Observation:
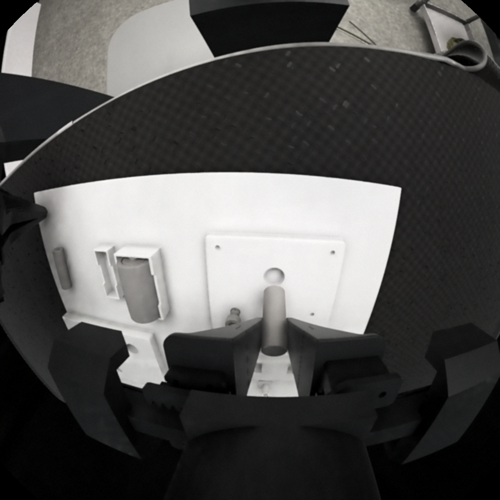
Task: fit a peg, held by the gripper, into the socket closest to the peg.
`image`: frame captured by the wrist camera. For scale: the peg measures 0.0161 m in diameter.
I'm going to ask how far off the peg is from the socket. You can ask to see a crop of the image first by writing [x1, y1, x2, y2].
[220, 270, 350, 400]
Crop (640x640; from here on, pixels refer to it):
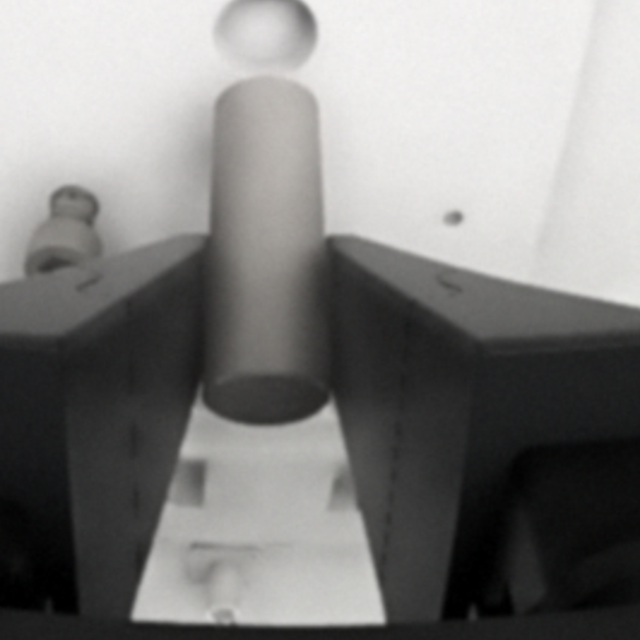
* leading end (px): (266, 109)
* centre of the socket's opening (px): (265, 35)
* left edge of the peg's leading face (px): (213, 110)
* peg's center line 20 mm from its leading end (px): (266, 215)
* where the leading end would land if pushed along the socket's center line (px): (263, 53)
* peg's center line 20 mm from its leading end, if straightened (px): (269, 187)
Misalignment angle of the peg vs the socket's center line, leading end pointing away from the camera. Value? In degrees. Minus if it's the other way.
-16.1
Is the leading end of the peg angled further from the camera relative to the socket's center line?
no
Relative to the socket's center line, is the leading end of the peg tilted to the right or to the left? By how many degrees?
right, 1.4 degrees
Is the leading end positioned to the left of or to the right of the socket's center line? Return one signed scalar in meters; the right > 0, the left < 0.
-0.0004
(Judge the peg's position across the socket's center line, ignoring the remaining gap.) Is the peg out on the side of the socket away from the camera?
Yes
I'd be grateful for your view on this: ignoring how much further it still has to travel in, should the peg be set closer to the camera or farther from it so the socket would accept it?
closer
